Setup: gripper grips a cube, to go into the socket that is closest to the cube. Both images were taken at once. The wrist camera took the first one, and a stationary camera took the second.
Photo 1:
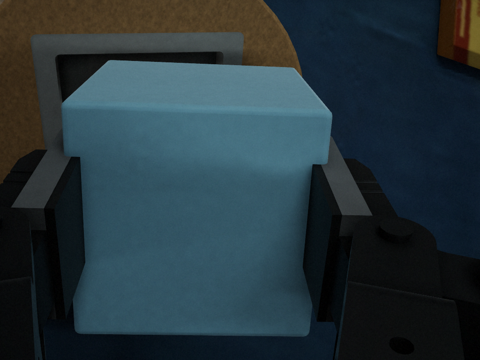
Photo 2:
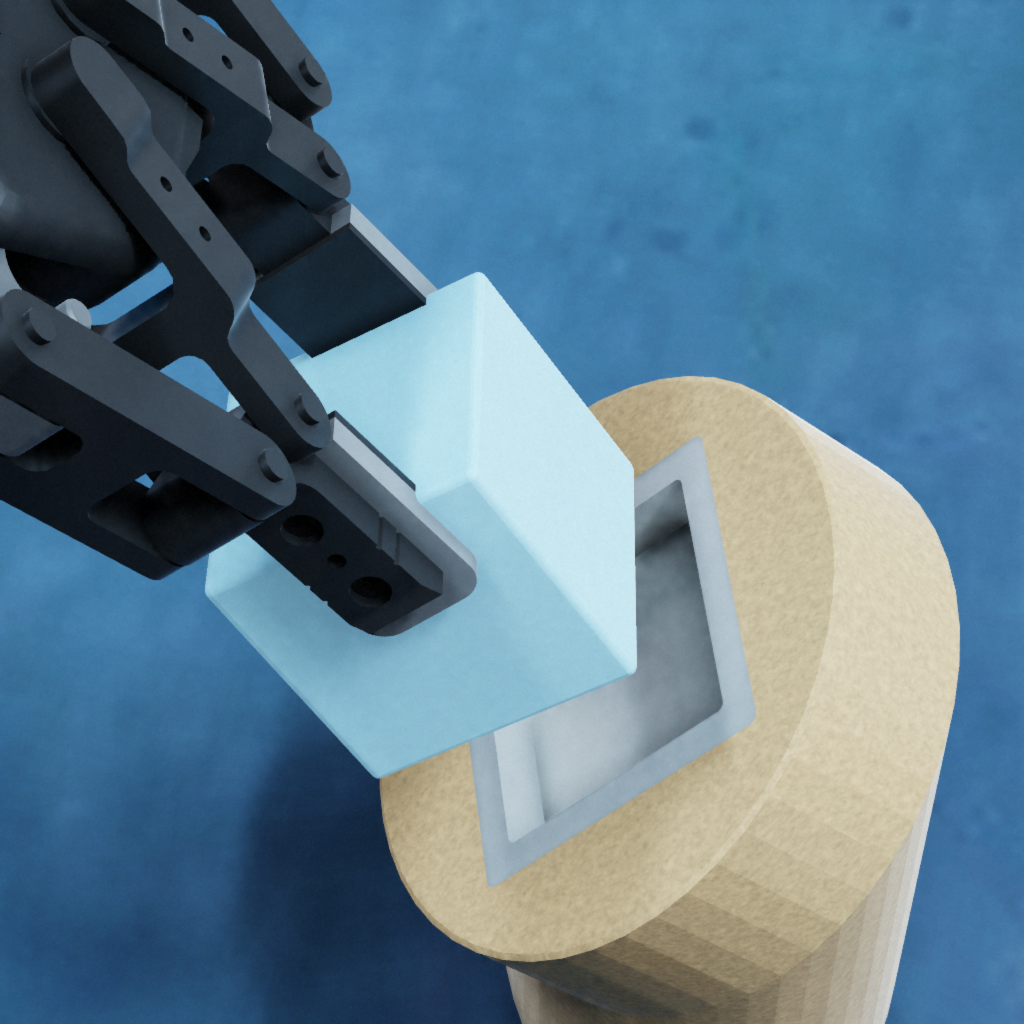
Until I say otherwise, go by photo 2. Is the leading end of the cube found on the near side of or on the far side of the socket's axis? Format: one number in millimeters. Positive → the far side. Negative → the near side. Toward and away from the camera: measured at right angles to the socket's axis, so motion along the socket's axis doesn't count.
-15.3

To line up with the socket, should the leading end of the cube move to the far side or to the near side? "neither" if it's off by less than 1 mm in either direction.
Far side

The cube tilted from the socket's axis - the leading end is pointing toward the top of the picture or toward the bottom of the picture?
Down

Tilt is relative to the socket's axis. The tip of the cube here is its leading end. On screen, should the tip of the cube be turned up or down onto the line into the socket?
up

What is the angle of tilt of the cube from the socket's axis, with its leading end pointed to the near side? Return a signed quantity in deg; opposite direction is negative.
0
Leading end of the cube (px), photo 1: (200, 153)
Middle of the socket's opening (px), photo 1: (143, 126)
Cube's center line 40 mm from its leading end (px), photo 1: (196, 210)
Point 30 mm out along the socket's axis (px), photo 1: (153, 176)
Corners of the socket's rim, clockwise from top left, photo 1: (54, 54), (223, 51), (216, 185), (70, 195)
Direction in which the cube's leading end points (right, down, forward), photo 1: [-0.05, -0.35, 0.94]
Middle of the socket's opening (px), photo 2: (595, 659)
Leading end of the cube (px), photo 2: (508, 622)
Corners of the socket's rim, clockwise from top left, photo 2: (478, 616), (680, 476), (724, 707), (509, 845)
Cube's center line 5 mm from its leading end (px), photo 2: (492, 603)
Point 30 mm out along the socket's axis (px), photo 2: (476, 596)
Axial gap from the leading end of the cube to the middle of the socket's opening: 33.2 mm
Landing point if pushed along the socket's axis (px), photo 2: (641, 693)
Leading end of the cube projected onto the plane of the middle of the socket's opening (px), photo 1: (182, 101)
